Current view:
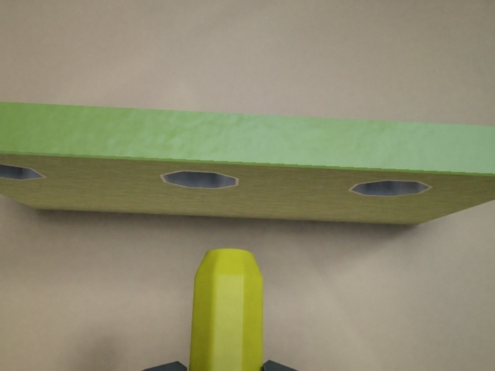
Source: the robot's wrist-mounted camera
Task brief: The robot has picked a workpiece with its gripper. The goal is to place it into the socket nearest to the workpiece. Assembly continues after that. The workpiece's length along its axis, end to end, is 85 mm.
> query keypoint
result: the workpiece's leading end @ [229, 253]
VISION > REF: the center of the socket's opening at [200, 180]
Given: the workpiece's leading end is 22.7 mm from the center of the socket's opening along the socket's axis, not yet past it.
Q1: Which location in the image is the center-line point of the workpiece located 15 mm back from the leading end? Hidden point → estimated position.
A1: [227, 312]
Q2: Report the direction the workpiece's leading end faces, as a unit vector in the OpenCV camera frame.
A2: [0.02, -0.93, 0.37]
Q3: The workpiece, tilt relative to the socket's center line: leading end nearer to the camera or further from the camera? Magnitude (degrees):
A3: further, 10 degrees
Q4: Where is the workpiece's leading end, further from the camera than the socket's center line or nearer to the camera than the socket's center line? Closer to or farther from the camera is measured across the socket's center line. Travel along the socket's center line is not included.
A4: nearer
